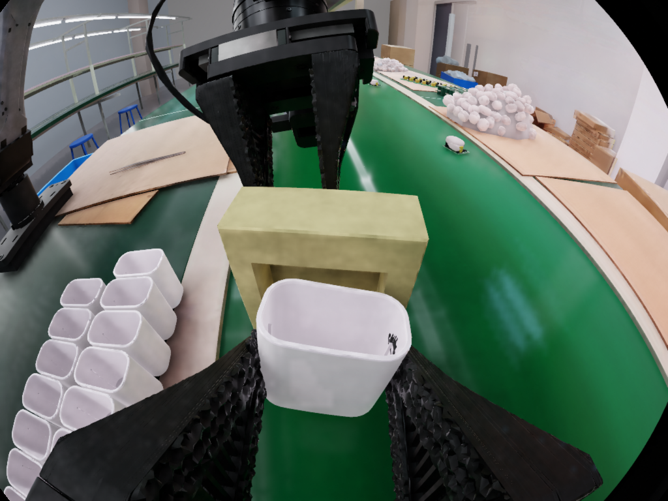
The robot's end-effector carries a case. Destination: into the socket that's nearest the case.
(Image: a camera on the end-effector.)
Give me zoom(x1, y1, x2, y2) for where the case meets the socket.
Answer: zoom(150, 171, 480, 501)
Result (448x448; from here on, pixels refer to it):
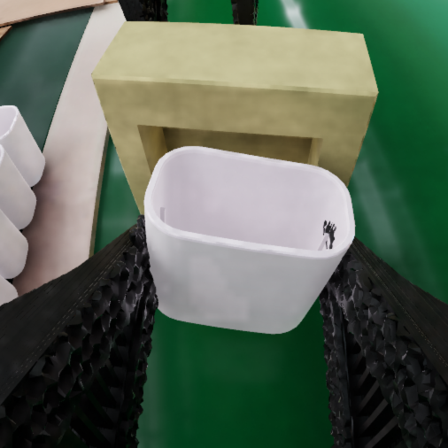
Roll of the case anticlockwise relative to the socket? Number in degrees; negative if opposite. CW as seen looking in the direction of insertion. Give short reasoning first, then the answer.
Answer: Across its leading end, its midline runs from [179, 199] to [307, 220]
Matched to the socket, that would run from [180, 205] to [309, 215]
So it's rolled about 8° clockwise
Answer: -8
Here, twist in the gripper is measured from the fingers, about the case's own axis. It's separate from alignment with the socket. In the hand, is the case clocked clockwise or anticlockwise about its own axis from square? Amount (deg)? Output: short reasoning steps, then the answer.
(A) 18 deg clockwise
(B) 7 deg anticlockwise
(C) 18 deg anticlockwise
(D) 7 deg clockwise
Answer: Across its leading end, its midline runs from [179, 199] to [307, 220]
Square in the fingers, that would run from [180, 205] to [309, 215]
So it's rolled about 7° clockwise
Answer: D
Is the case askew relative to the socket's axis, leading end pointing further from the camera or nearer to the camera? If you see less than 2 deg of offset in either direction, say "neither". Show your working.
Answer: Leading end at [244, 211]
20 mm back along its center line: [237, 273]
If it were straight, that would be at [236, 278]
The difference has a component of 4.6 px nearer to the camera
At about 1.47 px/mm, that's 4.6 / 1.47 = 3.1 mm
Its back end leans asin(3.1 / 20) = 9° that way, so its leading end points further from the camera
Answer: further
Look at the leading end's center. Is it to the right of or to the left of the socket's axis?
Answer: right
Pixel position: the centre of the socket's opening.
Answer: [230, 184]
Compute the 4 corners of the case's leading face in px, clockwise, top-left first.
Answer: [183, 142], [329, 166], [290, 260], [177, 242]
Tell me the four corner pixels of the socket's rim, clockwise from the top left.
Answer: [136, 124], [323, 138], [302, 227], [163, 215]
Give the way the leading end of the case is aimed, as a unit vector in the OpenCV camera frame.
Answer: [0.07, -0.56, 0.83]
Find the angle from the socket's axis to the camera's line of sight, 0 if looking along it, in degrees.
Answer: 55 deg
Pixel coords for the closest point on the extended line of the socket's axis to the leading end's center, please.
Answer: [226, 207]
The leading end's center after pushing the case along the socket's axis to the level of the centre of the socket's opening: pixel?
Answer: [246, 188]
